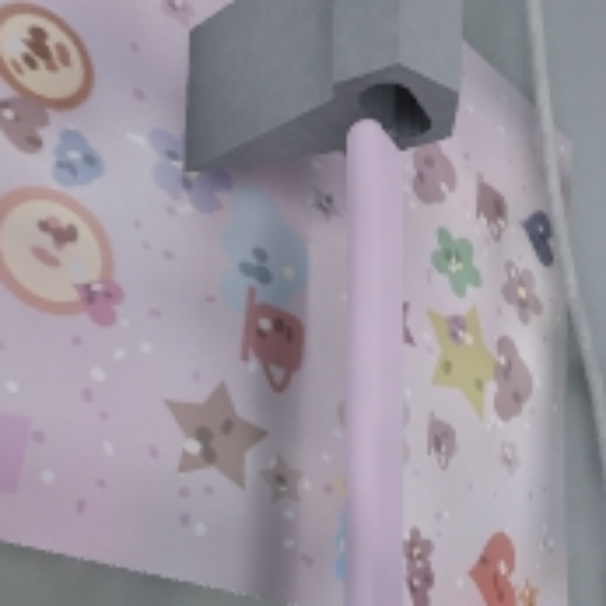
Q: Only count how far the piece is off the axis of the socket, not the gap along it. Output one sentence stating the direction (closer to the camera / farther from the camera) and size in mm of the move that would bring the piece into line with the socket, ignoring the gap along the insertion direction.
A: Move it 2.6 mm farther from the camera.

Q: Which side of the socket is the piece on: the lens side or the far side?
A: the lens side

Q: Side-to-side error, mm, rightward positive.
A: -4.2 mm

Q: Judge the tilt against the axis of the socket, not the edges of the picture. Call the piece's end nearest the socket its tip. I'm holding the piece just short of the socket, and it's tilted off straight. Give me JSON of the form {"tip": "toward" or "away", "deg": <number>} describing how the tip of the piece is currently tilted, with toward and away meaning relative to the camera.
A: {"tip": "away", "deg": 2}

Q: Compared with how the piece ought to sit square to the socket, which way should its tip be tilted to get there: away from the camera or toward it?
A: Toward it

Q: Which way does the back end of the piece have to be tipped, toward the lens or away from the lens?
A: Away from the lens
